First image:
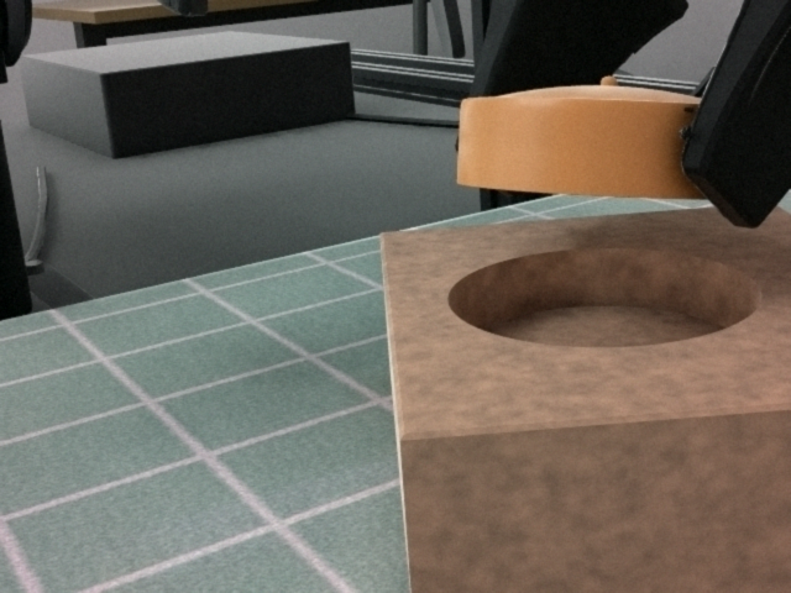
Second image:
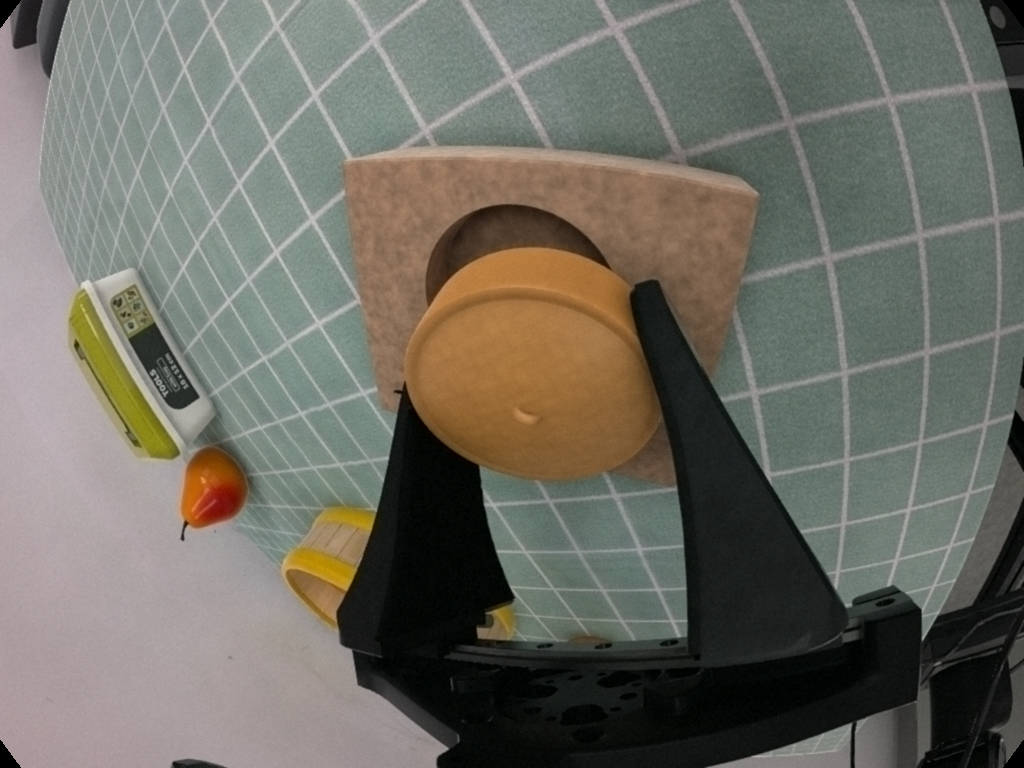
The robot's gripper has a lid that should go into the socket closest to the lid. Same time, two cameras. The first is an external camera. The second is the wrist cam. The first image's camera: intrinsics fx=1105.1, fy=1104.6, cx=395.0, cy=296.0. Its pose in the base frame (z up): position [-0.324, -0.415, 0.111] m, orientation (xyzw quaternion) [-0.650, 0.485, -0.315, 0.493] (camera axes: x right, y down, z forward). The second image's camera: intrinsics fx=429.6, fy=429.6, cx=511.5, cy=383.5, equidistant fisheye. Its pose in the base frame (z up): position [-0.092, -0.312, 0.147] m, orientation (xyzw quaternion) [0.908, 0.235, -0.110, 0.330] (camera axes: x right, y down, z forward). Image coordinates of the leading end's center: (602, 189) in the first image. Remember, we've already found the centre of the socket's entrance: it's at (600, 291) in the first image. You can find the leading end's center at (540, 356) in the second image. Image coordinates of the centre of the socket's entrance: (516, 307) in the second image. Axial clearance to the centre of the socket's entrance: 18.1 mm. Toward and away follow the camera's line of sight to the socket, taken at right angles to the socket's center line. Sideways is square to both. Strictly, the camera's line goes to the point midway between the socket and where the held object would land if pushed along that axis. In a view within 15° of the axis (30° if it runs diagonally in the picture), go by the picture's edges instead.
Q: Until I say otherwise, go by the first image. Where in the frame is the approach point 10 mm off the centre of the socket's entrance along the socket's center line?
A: (600, 244)

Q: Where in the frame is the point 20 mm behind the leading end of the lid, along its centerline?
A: (608, 94)

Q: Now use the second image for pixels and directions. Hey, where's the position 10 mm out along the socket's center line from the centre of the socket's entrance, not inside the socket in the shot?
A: (504, 322)

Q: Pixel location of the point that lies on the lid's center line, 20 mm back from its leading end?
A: (528, 410)

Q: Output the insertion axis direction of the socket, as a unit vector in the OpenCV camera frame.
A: [0.35, -0.55, 0.76]

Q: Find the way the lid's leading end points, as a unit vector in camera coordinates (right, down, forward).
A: [0.19, -0.67, 0.72]

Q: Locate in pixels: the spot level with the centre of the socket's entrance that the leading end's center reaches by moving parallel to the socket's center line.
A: (558, 325)

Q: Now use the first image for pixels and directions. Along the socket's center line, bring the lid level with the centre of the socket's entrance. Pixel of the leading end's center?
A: (602, 271)

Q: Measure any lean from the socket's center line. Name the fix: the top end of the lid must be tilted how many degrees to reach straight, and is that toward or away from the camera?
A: 11 degrees toward the camera

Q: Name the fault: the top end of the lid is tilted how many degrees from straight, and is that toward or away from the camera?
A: 11 degrees away from the camera

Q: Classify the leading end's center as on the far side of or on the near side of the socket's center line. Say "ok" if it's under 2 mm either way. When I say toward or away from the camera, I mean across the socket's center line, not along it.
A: far side

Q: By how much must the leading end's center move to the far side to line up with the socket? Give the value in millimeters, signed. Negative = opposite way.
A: -14

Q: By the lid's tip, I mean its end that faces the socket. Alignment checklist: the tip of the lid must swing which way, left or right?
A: right

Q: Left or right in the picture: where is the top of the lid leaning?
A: Right
